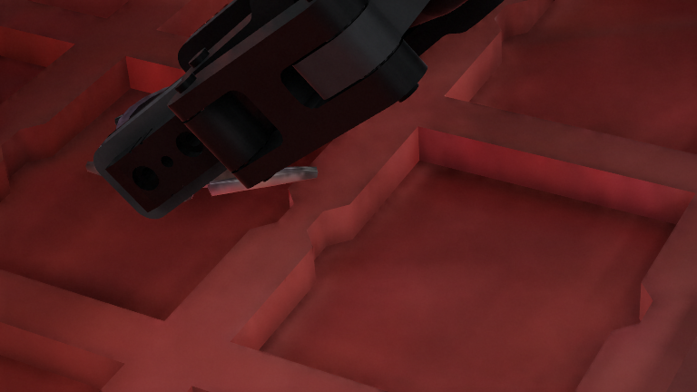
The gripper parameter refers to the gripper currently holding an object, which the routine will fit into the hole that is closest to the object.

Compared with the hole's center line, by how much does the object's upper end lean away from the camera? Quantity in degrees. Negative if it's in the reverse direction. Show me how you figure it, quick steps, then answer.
If it were straight, the object would be seen about 56° from end-on
It's seen about 61° from end-on
Its upper end leans 61 - 56 = 5° further from the camera, so its leading end points nearer to the camera
Final answer: 5
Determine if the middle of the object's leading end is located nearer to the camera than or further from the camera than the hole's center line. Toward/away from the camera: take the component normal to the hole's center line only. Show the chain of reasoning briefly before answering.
Leading end at (213, 154), hole at (142, 173)
Gap along the axis ≈ 1.8 mm
Pushed straight in, it lands at (214, 160)
Its miss has a component of 2.8 px further from the camera
Scale that way ≈ 2.26 px/mm
Offset = 2.8 / 2.26 = 1.2 mm
Final answer: further
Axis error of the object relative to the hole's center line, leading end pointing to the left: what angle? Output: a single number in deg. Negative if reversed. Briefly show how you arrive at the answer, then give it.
Leading end at (213, 154)
10 mm back along its center line: (208, 119)
If it were straight, that would be at (209, 120)
The difference has a component of 0.6 px to the left
At about 4.1 px/mm, that's 0.6 / 4.1 = 0.1 mm
Its upper end leans asin(0.1 / 10) = 1° that way, so its leading end points to the right
Final answer: -1
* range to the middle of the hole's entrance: 41.7 cm
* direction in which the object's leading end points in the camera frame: [0.09, 0.85, 0.52]
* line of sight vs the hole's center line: 56 degrees
